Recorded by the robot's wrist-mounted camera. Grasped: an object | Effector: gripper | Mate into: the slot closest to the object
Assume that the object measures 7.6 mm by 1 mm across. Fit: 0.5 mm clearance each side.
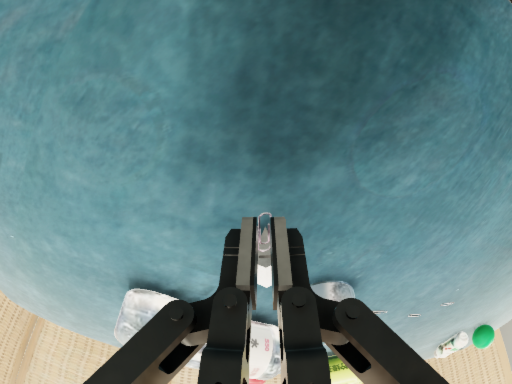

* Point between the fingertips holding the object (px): x=264, y=241
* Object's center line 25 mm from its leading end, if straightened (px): x=263, y=218
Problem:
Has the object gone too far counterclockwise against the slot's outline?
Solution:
Yes
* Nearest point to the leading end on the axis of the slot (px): x=265, y=241
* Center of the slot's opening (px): x=265, y=256
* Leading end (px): x=264, y=250
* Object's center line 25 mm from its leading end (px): x=263, y=218
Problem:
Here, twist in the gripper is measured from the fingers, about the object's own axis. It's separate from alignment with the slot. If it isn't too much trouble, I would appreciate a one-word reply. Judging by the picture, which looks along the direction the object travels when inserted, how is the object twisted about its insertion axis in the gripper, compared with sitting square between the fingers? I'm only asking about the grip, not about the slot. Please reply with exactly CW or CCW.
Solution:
CCW
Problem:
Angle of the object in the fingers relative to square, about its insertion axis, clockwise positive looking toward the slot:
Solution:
-12°
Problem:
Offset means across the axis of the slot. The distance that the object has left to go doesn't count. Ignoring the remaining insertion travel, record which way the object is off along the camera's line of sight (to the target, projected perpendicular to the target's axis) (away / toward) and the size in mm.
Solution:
Toward, 6.7 mm
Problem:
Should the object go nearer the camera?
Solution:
No
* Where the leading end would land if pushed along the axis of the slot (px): x=265, y=266
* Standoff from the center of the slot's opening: 14.8 mm
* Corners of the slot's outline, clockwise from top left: x=258, y=255, x=272, y=255, x=273, y=257, x=258, y=258
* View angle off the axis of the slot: 35°
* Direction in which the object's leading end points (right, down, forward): [0.04, 0.76, 0.65]
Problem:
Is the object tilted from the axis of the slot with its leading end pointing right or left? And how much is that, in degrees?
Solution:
Left, 1°
